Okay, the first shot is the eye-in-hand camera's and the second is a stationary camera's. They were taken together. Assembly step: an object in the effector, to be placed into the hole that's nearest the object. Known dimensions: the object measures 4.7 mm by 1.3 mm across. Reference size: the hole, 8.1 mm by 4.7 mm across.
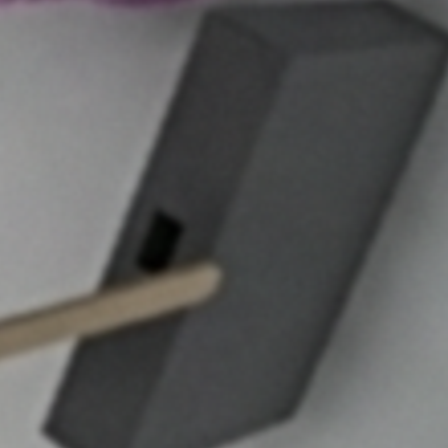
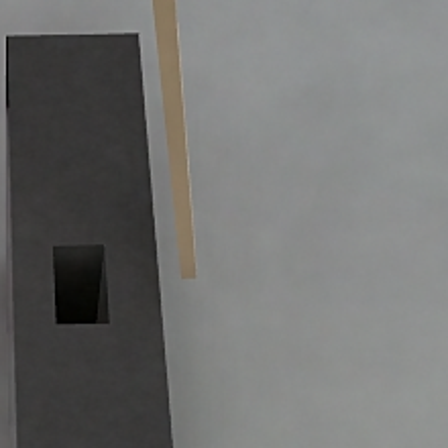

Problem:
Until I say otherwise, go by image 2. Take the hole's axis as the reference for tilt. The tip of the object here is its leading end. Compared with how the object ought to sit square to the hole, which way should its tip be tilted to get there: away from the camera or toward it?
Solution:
Toward it

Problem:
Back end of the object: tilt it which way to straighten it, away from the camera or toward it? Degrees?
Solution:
Away from the camera, 11°

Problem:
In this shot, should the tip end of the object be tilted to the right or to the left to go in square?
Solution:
It should be tilted to the left.

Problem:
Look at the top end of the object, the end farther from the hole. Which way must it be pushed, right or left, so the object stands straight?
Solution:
Right

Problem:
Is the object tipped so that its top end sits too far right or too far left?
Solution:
left

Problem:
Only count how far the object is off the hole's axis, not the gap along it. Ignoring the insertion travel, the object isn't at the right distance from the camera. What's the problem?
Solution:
It's too far from the camera.

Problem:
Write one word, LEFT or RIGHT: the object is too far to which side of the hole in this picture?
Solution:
RIGHT

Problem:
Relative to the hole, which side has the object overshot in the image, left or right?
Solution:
Right
